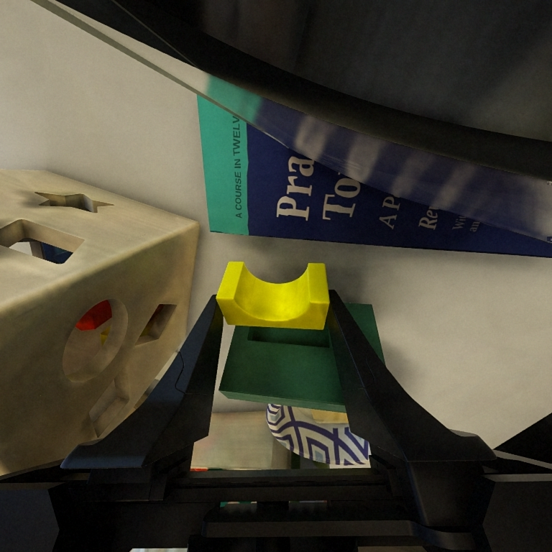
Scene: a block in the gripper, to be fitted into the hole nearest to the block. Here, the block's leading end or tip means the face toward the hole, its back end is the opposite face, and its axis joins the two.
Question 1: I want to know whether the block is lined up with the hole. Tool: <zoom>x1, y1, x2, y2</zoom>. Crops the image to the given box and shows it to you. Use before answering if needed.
<zoom>210, 210, 430, 430</zoom>
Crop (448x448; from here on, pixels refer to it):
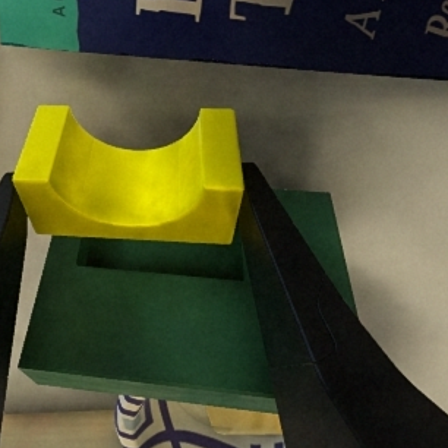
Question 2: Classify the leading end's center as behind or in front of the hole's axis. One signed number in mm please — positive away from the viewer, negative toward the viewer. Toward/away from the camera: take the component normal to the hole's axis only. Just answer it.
-0.8
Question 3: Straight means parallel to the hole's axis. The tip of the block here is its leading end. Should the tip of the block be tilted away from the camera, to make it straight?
Yes
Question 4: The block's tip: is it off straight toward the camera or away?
Toward, by 3°.
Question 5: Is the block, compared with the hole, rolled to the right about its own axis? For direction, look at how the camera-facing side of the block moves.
Yes
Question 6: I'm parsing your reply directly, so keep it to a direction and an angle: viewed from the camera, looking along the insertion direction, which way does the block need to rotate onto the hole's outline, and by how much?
clockwise 2°
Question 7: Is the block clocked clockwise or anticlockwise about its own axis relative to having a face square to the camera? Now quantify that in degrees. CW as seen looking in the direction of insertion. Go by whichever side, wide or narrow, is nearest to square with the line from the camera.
9° clockwise
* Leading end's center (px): (135, 200)
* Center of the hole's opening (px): (164, 232)
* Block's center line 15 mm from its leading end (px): (132, 171)
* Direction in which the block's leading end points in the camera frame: [0.05, 0.69, 0.72]
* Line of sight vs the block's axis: 35°
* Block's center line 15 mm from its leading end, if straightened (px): (132, 173)
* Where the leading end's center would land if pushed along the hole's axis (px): (138, 235)
